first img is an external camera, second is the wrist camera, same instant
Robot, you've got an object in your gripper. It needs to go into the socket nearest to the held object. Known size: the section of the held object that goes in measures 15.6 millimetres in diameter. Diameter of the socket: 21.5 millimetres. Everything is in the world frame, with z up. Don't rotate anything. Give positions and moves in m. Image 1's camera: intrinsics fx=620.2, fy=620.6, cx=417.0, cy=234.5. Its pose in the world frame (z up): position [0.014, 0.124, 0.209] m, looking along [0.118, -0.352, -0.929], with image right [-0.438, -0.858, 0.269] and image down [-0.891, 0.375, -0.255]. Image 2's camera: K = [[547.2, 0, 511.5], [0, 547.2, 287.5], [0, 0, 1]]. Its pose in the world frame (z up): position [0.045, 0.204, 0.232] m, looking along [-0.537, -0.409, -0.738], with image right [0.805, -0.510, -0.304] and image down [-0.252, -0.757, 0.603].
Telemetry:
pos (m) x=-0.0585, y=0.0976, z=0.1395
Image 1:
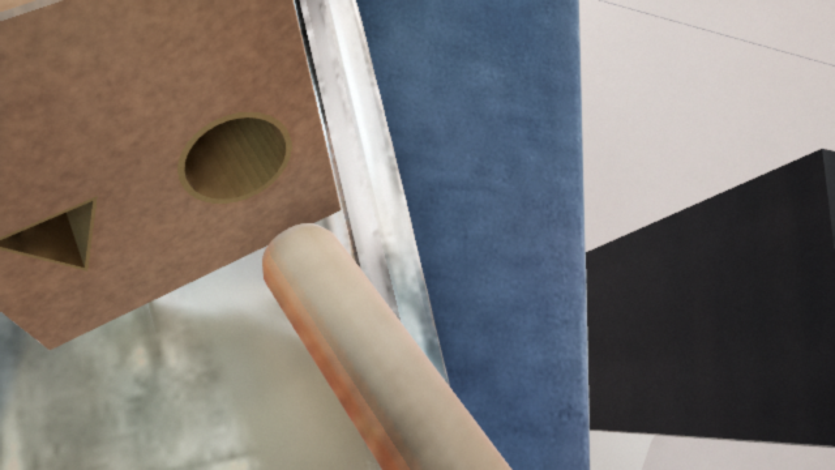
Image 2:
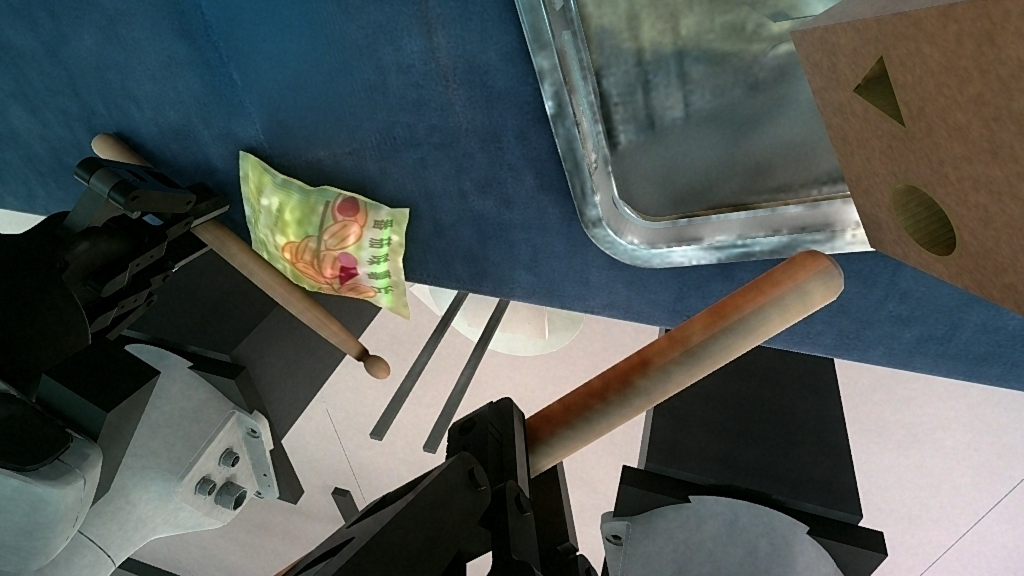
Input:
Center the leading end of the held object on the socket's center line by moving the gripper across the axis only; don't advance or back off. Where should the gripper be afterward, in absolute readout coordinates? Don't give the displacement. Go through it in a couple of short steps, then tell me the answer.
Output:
Now at x=-0.0585, y=0.0976, z=0.1395
Move by x=0.0008, y=0.0012, z=0.0017
x: -0.0585 + 0.0008 = -0.0577
y: 0.0976 + 0.0012 = 0.0988
z: 0.1395 + 0.0017 = 0.1412
Final answer: x=-0.0577, y=0.0988, z=0.1412
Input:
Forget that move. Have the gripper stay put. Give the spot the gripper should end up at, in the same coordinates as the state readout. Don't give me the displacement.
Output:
x=-0.0585, y=0.0976, z=0.1395
